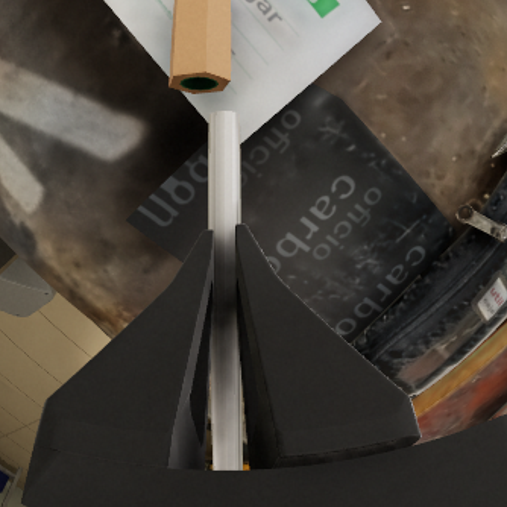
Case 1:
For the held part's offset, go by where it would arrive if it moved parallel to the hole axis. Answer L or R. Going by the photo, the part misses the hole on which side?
R
